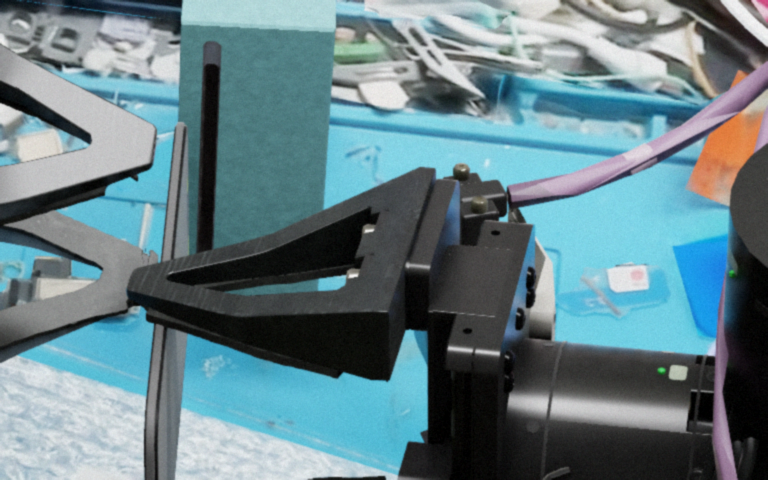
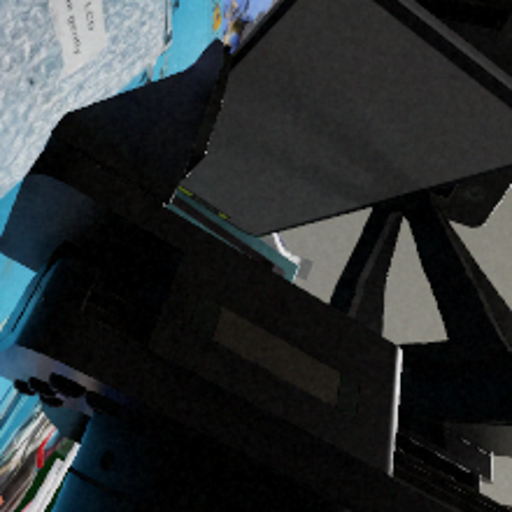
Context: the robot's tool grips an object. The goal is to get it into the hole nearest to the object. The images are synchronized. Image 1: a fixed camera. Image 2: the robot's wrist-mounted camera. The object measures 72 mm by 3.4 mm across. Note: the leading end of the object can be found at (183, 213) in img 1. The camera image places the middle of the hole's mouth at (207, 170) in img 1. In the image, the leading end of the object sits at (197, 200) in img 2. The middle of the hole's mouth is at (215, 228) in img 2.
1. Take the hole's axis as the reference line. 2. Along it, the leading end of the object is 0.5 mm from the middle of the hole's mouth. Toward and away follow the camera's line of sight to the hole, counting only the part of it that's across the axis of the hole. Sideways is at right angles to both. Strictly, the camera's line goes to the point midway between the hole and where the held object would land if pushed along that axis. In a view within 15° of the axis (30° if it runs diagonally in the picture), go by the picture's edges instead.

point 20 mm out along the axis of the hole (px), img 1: (205, 209)
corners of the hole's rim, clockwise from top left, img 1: (204, 63), (219, 64), (211, 272), (196, 271)
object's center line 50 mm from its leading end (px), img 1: (173, 314)
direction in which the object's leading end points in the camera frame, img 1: [-0.01, -0.57, 0.82]
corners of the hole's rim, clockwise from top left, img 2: (158, 184), (274, 264), (271, 271), (154, 190)
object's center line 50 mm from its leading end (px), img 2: (245, 173)
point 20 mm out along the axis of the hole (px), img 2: (233, 221)
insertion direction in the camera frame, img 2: [-0.29, 0.24, 0.92]
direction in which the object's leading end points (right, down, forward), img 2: [-0.31, 0.24, 0.92]
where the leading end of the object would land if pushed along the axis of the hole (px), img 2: (197, 200)
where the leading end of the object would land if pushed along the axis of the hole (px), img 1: (183, 212)
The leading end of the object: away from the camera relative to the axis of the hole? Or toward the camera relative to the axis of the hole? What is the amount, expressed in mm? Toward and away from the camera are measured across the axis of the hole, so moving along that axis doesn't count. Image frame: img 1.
away, 15.5 mm
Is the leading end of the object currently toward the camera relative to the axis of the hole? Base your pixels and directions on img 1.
no
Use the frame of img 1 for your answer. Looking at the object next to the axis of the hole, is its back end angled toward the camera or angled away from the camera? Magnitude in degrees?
toward, 1 degree
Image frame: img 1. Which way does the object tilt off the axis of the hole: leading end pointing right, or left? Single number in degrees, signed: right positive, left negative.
1
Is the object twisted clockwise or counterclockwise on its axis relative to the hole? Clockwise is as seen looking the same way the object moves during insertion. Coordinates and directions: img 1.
counterclockwise
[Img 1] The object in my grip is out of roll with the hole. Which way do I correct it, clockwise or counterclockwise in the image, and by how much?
Clockwise, by 2°.
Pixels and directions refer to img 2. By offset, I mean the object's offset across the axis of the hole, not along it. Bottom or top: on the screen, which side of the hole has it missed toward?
top
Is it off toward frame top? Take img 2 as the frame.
Yes
